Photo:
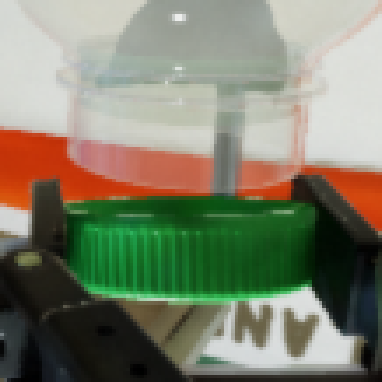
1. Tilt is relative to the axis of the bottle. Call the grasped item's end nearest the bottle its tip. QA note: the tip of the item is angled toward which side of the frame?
Left
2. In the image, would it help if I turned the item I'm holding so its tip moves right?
Yes
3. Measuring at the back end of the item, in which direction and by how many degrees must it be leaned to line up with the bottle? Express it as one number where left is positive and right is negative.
+5°
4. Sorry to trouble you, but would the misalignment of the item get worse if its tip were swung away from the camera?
Yes
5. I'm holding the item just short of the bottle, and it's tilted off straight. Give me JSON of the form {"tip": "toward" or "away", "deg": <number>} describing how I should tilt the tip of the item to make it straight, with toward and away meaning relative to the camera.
{"tip": "toward", "deg": 16}
